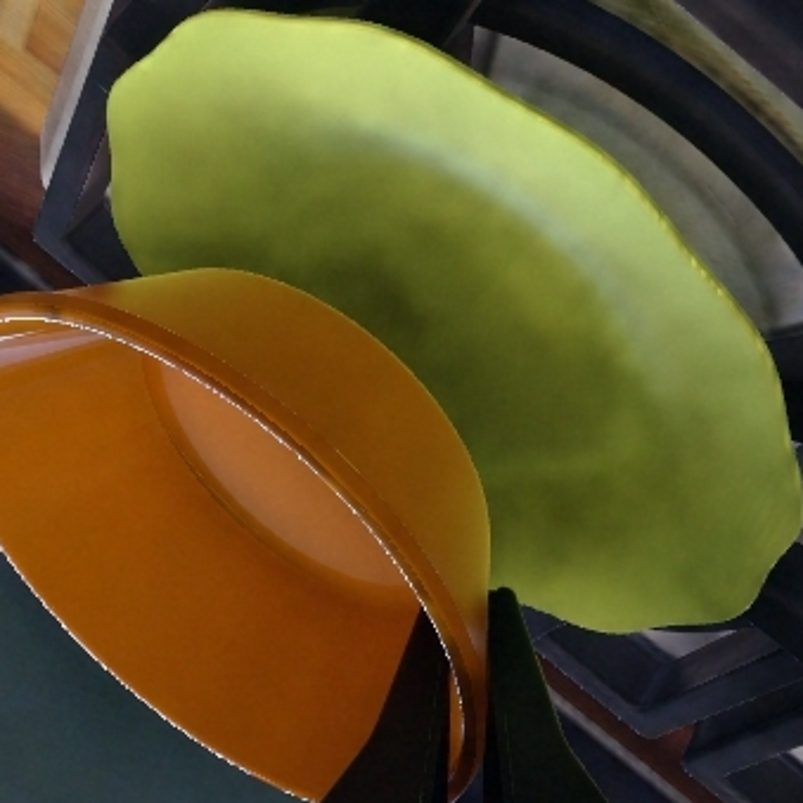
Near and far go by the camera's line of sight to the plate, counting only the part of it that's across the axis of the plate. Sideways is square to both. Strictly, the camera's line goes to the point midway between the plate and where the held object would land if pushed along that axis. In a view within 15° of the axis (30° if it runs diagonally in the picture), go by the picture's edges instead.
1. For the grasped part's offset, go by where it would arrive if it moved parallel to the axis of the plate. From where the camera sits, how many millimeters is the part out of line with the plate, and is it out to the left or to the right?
3.8 mm, to the left
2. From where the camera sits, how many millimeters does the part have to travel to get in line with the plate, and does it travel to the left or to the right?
3.8 mm, to the right
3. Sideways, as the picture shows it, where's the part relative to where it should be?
Too far left
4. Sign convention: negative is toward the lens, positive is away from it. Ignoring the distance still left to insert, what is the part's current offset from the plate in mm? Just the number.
11.7
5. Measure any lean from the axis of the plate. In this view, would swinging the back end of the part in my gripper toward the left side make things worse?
Yes
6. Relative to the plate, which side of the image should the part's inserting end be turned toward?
Left
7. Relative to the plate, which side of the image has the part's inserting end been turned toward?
Right
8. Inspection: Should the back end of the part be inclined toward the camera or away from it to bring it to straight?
The back end should be inclined 3° away from the camera.
